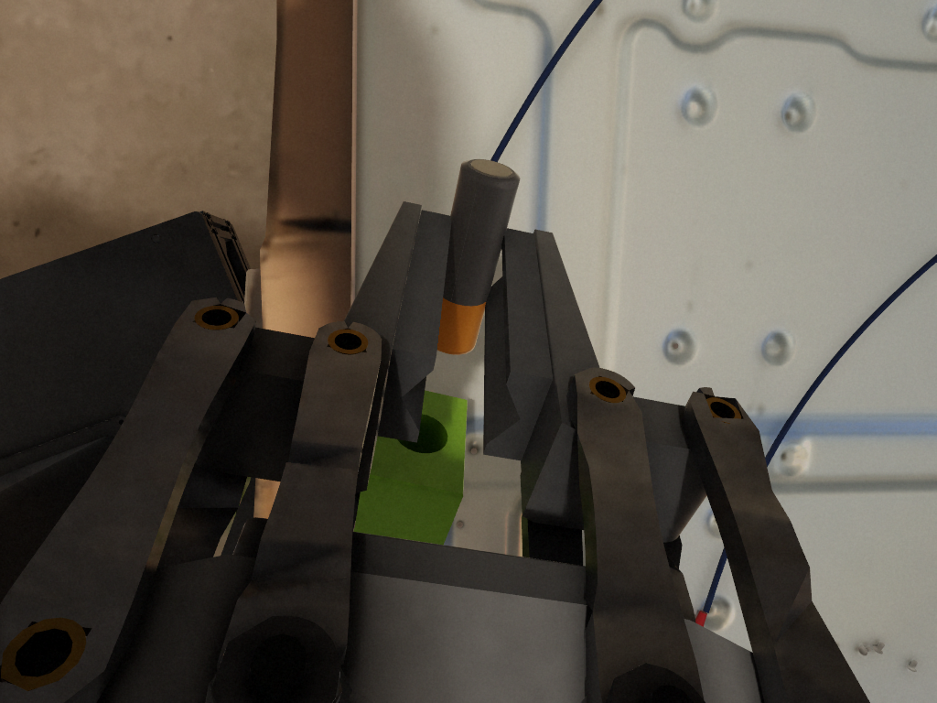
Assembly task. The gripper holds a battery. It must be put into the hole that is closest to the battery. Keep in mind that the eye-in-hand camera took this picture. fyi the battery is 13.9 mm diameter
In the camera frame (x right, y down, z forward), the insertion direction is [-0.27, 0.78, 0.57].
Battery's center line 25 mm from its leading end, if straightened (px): (473, 266)
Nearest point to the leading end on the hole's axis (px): (447, 348)
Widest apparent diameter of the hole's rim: 56 px
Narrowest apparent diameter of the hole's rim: 38 px
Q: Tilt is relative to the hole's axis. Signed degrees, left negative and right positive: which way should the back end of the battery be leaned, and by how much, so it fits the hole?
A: +3°
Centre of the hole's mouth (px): (421, 432)
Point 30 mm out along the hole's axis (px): (445, 356)
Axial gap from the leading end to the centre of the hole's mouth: 32.6 mm
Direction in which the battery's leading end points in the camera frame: [-0.21, 0.79, 0.57]
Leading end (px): (449, 344)
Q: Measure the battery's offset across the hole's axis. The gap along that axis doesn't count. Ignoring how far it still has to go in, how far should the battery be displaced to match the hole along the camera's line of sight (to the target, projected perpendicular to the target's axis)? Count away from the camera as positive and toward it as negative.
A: -2.2 mm
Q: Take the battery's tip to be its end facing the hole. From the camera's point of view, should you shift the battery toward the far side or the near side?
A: The near side
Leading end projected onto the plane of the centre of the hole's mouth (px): (422, 428)
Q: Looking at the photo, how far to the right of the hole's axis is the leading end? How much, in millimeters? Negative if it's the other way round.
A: +0.1
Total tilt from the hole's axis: 3 degrees
